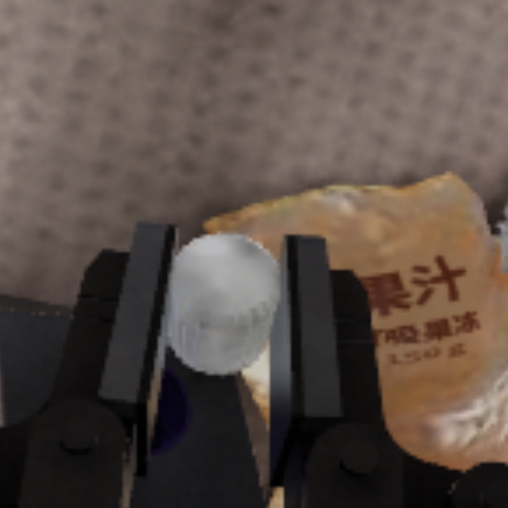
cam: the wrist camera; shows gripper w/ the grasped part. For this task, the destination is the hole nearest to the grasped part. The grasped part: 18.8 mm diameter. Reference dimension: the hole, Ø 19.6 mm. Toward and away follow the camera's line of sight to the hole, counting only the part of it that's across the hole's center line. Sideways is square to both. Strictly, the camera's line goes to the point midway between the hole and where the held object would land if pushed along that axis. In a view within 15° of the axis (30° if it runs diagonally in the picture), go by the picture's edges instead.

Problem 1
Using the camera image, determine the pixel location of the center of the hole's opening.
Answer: (139, 402)
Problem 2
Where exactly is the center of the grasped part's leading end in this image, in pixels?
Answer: (218, 331)
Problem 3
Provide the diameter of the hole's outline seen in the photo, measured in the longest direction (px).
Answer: 103 px
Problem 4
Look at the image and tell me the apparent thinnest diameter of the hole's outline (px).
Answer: 87 px
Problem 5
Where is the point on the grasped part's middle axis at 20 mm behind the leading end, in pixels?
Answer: (226, 274)
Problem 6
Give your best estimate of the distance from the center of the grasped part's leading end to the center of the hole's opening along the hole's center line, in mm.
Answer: 14.1 mm
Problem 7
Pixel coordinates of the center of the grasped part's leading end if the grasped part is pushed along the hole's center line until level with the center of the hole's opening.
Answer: (187, 363)
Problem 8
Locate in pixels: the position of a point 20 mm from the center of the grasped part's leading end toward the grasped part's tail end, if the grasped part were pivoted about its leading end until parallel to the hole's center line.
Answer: (269, 277)
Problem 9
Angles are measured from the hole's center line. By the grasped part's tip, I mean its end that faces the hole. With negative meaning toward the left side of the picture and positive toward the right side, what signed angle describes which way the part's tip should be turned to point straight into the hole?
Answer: -16°
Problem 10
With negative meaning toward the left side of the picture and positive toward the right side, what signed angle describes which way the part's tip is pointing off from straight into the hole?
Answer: +16°
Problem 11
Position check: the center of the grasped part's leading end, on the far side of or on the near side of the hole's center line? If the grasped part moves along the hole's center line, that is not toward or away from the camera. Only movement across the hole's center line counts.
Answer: Far side
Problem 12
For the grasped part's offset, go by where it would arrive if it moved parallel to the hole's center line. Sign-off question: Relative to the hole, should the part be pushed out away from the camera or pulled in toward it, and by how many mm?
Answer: In toward the camera, 14.5 mm
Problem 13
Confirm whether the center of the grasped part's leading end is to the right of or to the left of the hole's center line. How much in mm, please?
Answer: Right, 1.2 mm
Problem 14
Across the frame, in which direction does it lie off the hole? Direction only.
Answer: right
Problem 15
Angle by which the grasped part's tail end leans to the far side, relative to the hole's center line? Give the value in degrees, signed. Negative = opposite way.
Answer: -15
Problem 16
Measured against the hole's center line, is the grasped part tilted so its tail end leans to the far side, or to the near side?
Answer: Near side
